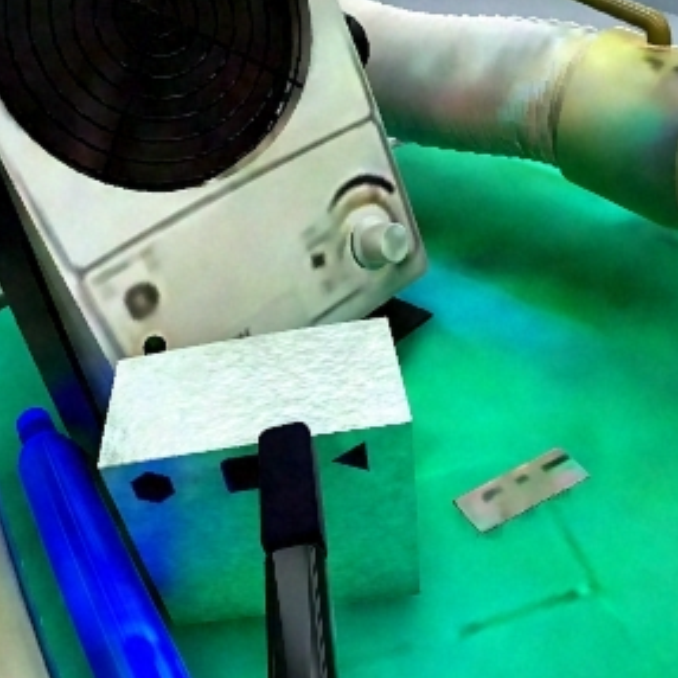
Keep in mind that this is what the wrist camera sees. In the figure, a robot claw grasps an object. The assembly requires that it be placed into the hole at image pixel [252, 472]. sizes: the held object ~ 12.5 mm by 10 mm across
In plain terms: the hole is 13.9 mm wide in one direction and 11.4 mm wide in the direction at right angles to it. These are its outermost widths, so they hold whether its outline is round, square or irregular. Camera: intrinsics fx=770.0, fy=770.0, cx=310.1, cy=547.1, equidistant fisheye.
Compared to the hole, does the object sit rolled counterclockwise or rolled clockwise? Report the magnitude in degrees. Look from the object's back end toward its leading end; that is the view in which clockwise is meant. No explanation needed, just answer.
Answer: counterclockwise, 5 degrees

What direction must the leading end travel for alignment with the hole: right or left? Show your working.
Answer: Leading end at [286, 437], hole at [252, 472]
Gap along the axis ≈ 7.4 mm
Pushed straight in, it lands at [285, 417]
Its miss has a component of 35.2 px right
Scale that way ≈ 3.94 px/mm
Offset = 35.2 / 3.94 = 8.9 mm
Answer: left

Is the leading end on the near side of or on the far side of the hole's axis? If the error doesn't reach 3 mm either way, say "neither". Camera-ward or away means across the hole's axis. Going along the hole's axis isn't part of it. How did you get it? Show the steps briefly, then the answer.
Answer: Leading end at [286, 437], hole at [252, 472]
Gap along the axis ≈ 7.4 mm
Pushed straight in, it lands at [285, 417]
Its miss has a component of 53.9 px to the near side
Scale that way ≈ 2.88 px/mm
Offset = 53.9 / 2.88 = 18.7 mm
Answer: near side

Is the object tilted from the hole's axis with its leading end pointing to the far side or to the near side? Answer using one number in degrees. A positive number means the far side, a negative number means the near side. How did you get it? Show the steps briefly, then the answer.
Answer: Leading end at [286, 437]
50 mm back along its center line: [297, 601]
If it were straight, that would be at [297, 610]
The difference has a component of 8.3 px to the near side
At about 2.95 px/mm, that's 8.3 / 2.95 = 2.8 mm
Its back end leans asin(2.8 / 50) = 3° that way, so its leading end points to the far side
Answer: 3

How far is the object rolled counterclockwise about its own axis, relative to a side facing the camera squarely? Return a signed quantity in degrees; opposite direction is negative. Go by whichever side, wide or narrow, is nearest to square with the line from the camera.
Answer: 12

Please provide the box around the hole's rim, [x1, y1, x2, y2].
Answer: [221, 453, 281, 490]

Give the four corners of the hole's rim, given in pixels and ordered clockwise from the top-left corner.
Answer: [221, 461], [274, 453], [281, 483], [231, 490]

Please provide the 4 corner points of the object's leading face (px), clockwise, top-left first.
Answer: [257, 427], [305, 416], [315, 447], [269, 457]

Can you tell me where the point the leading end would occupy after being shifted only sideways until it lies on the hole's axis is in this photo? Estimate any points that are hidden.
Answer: [252, 492]

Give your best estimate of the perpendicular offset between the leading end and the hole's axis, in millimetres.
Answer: 20.8 mm
